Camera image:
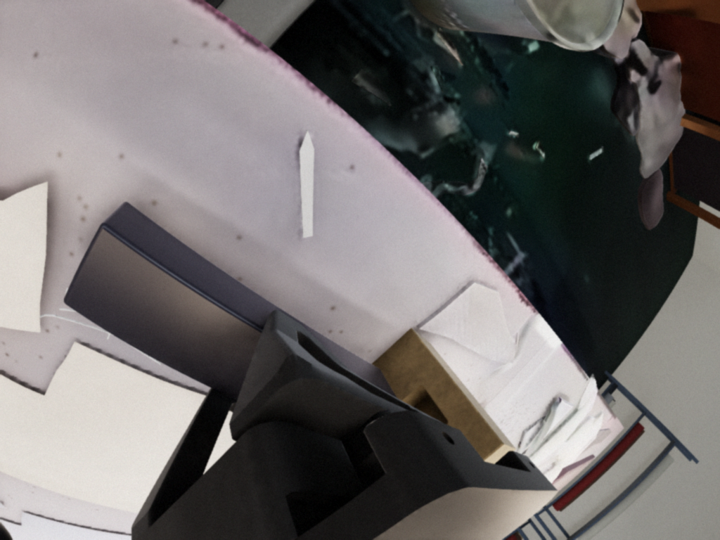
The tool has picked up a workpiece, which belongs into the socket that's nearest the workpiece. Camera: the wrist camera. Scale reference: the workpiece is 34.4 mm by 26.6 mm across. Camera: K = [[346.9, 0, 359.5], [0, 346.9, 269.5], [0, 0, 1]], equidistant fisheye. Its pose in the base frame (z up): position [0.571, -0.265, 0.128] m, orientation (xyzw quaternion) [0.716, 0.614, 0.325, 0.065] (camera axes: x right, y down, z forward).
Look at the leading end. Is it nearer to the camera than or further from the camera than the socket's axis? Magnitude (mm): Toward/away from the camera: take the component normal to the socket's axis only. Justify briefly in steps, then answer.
Leading end at (367, 406), socket at (408, 424)
Gap along the axis ≈ 13.4 mm
Pushed straight in, it lands at (381, 411)
Its miss has a component of 30.1 px further from the camera
Scale that way ≈ 1.56 px/mm
Offset = 30.1 / 1.56 = 19.3 mm
So: 19.3 mm further

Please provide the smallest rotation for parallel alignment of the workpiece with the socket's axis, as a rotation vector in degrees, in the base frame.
[-4, 5, -3]

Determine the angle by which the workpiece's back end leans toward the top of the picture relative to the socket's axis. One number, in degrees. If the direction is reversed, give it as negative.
1

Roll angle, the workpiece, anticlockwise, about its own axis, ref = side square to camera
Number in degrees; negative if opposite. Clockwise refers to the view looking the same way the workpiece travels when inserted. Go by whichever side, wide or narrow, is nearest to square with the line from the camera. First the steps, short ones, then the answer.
Across its leading end, its midline runs from (345, 425) to (390, 385)
Square to the camera, that would run from (353, 435) to (380, 376)
So it's rolled about 31° clockwise
So: -31

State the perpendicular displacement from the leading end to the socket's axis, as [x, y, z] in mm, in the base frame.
[-5.9, 7.8, 16.7]

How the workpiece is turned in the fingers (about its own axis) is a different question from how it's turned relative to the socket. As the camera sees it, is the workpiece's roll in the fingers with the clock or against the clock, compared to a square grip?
with the clock

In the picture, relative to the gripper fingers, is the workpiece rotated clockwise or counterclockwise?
It's rotated clockwise.

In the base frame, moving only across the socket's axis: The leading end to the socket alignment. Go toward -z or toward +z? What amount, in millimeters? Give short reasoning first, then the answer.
Move toward the bottom of the picture ≈ 0.7 mm, along [0.51, -0.67, 0.54]
Move further from the camera ≈ -19.4 mm, along [0.33, -0.43, -0.84]
z: 0.7 × 0.54 + -19.4 × -0.84 = 16.7 mm
So: 16.7 mm +z

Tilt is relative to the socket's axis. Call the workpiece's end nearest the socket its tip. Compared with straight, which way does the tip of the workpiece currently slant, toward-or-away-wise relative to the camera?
Toward the camera
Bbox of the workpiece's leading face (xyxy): [338, 368, 401, 444]
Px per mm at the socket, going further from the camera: 1.6
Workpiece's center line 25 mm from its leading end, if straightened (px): (336, 393)
